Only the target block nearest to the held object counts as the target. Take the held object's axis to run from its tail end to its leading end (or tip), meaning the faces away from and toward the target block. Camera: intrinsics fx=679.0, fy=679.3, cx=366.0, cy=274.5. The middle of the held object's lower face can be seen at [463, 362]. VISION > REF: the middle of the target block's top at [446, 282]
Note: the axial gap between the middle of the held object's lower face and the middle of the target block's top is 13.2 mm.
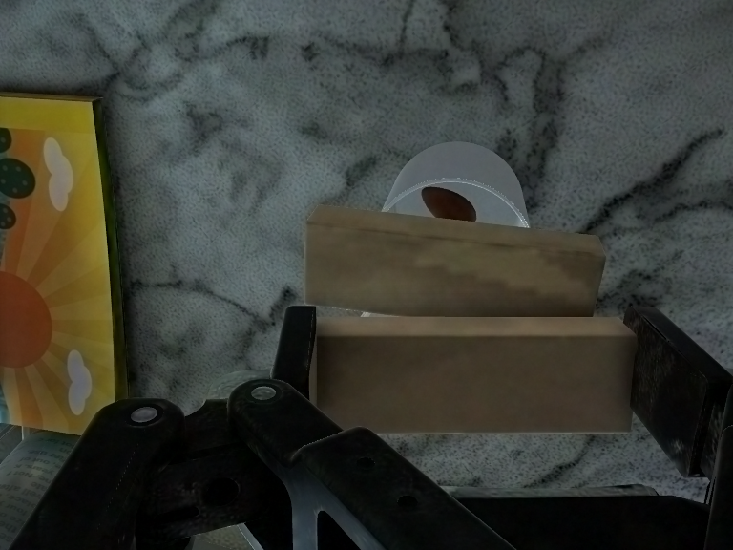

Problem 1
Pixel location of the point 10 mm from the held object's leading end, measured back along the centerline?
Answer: [471, 379]
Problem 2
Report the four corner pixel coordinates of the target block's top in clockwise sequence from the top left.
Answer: [304, 219], [609, 256], [588, 344], [301, 305]
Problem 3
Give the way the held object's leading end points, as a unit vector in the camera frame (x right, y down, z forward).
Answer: [-0.04, -0.25, 0.97]
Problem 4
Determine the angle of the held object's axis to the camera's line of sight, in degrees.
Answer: 24.2
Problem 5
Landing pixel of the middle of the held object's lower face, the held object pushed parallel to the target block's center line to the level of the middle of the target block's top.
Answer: [465, 336]
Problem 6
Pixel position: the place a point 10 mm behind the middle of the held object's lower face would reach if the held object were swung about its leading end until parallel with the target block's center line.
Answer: [462, 385]
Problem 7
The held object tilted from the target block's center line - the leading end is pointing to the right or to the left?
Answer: Left
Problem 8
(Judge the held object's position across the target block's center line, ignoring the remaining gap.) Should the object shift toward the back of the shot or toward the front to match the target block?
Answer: Toward the front
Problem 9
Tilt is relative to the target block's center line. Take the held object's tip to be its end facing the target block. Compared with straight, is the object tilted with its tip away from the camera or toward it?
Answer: It's tilted with its tip away from the camera.
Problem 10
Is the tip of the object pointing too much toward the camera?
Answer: No
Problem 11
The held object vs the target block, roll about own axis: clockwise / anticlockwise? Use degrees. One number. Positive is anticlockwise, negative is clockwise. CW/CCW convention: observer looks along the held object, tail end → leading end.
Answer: 3.6
